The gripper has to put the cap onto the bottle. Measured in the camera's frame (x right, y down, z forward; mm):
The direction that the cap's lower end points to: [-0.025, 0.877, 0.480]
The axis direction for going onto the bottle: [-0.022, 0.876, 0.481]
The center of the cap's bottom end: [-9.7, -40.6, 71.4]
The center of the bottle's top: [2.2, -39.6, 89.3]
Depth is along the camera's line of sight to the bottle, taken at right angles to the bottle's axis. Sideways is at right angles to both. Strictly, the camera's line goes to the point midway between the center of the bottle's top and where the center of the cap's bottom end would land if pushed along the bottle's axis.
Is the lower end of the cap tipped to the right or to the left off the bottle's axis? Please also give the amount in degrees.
0°

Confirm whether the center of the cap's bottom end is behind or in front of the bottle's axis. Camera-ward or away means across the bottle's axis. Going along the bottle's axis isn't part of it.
in front

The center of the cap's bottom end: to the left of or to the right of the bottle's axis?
left
